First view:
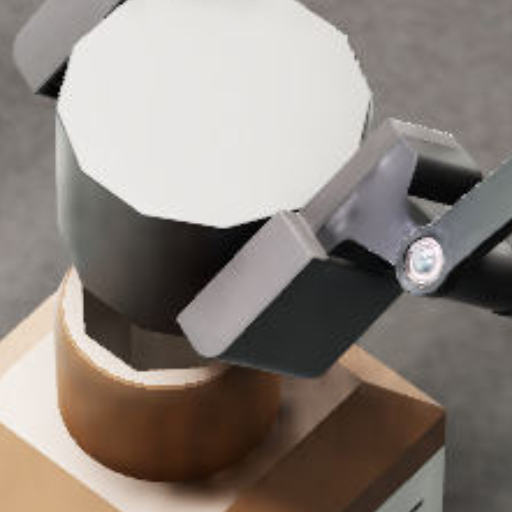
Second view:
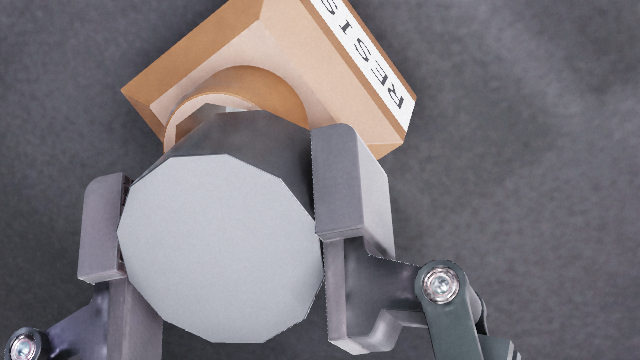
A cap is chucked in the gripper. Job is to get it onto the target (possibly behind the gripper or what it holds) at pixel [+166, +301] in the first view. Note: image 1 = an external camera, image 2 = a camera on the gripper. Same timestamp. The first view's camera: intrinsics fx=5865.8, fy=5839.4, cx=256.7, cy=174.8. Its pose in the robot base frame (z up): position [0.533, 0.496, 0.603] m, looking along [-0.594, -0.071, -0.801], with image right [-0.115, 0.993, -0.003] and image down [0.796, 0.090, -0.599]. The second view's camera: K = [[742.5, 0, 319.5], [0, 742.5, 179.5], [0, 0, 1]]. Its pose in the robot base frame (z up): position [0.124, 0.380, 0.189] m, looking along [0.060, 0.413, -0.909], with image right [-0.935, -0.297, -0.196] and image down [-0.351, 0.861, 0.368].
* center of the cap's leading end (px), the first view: (212, 219)
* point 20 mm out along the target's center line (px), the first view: (163, 196)
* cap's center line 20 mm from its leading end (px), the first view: (214, 112)
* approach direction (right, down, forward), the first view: [0.00, 0.60, 0.80]
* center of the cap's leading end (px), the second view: (256, 197)
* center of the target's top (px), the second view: (222, 153)
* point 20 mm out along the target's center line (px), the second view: (184, 194)
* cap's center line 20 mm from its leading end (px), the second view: (222, 248)
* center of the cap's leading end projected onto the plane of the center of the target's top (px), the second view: (261, 189)
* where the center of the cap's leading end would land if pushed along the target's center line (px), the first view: (212, 239)

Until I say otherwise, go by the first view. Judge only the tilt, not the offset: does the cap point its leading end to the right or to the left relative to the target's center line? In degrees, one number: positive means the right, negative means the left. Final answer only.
-1

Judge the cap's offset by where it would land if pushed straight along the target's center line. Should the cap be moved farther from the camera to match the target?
No

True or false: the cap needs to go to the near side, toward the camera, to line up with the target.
True
